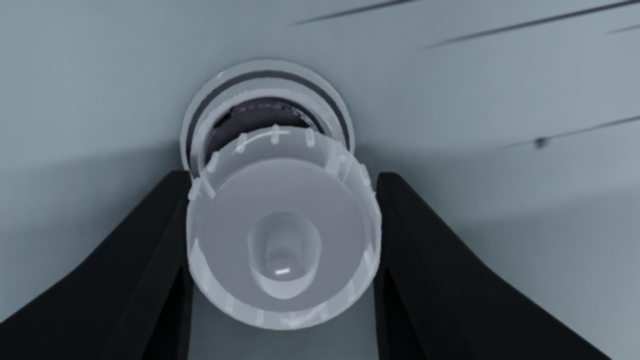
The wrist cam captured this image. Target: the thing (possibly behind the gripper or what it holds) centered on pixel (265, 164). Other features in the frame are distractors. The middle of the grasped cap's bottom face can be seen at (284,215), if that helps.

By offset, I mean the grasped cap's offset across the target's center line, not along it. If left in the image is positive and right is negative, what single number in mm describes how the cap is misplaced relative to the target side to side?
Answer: -2 mm
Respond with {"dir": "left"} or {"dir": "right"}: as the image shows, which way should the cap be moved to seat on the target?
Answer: {"dir": "left"}
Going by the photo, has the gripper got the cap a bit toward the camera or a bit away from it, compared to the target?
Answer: A bit away from the camera, 8 mm.
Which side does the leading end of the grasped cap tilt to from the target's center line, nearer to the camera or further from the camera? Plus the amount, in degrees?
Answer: 9 degrees further
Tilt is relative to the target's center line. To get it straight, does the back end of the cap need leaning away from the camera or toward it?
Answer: Away from the camera
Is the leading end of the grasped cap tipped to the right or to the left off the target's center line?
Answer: Right
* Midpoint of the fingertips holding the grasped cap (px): (284,201)
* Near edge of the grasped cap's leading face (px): (276,122)
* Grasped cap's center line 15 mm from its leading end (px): (283,252)
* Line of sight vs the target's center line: 25 degrees
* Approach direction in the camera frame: [-0.10, -0.44, 0.89]
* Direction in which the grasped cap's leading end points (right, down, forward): [-0.05, -0.30, 0.95]
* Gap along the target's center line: 0.4 cm
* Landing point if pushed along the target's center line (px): (282,204)
